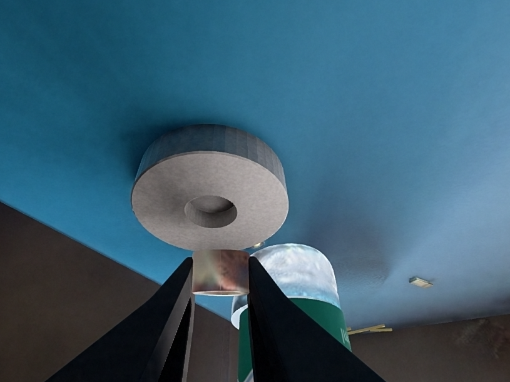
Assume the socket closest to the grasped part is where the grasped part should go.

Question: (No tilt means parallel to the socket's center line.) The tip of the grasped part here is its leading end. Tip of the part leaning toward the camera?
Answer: Yes

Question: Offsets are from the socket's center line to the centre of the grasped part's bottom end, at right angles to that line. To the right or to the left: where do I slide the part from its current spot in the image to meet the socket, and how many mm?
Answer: To the left, 5.1 mm
